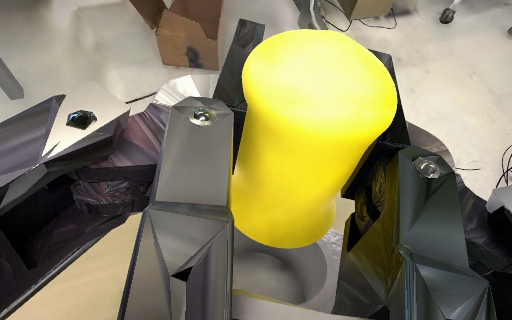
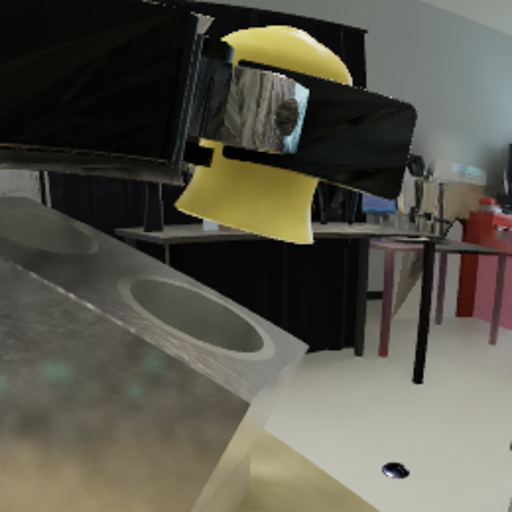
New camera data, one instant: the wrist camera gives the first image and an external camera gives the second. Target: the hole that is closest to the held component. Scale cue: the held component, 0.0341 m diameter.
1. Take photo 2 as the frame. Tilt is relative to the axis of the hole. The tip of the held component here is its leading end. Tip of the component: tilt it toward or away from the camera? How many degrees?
Away, 2°
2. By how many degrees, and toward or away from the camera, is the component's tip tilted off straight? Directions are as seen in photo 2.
2 degrees, toward the camera.
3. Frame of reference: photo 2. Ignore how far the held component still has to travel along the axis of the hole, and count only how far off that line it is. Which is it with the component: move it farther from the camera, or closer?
Move it closer to the camera, 6 mm.
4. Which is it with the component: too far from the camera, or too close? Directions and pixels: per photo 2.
Too far from the camera, 6 mm.
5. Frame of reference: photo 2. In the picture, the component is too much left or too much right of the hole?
Too much right
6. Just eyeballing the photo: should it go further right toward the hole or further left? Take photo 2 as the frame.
It should go further left.
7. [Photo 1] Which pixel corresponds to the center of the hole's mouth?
(276, 255)
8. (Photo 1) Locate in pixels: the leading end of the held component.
(278, 196)
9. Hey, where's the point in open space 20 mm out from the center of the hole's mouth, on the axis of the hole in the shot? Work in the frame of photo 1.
(295, 213)
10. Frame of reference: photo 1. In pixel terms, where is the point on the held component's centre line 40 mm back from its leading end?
(320, 81)
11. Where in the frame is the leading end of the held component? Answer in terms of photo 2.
(243, 223)
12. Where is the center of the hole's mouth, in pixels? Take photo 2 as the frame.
(198, 313)
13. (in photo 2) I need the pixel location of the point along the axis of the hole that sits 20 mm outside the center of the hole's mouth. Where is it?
(232, 239)
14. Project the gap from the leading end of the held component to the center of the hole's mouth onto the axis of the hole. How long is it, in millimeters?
24 mm
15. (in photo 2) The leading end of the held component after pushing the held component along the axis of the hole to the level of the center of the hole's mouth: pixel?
(204, 308)
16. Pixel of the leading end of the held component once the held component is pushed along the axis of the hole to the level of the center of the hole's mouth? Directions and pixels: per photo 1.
(258, 247)
